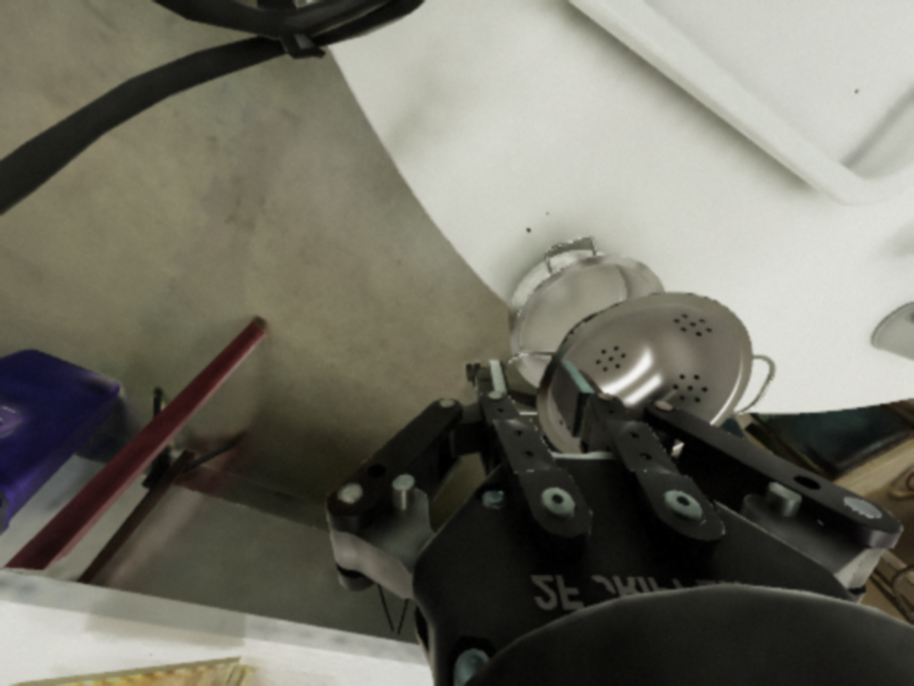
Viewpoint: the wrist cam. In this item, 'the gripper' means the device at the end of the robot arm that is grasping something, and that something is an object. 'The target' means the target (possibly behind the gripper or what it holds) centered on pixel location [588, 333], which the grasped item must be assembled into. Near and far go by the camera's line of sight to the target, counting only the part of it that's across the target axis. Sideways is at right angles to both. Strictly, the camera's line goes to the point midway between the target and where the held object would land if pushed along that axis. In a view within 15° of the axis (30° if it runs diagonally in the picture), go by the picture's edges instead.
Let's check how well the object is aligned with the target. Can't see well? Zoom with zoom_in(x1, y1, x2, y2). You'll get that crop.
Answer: zoom_in(480, 200, 710, 430)
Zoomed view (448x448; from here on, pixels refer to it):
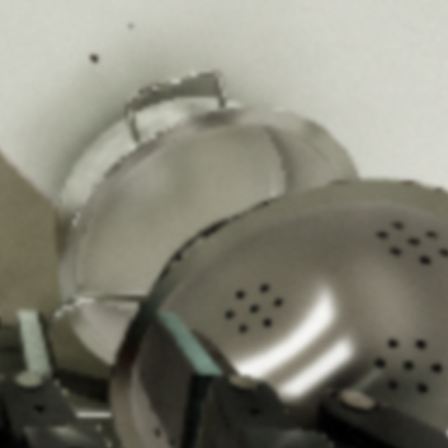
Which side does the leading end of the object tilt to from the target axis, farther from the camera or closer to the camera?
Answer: Farther
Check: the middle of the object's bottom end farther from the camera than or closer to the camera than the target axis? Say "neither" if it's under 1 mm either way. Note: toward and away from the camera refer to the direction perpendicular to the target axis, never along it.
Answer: Farther
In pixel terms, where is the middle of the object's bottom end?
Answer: [243, 297]
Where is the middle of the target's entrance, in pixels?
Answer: [210, 260]
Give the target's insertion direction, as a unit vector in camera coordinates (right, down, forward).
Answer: [-0.08, -0.51, 0.86]
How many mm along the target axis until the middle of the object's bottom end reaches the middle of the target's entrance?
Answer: 18.4 mm
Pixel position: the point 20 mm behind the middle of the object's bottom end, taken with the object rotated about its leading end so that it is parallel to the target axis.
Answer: [278, 335]
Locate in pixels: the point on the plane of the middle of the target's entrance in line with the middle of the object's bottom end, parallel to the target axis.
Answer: [216, 267]
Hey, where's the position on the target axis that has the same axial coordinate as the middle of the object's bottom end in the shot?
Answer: [237, 289]
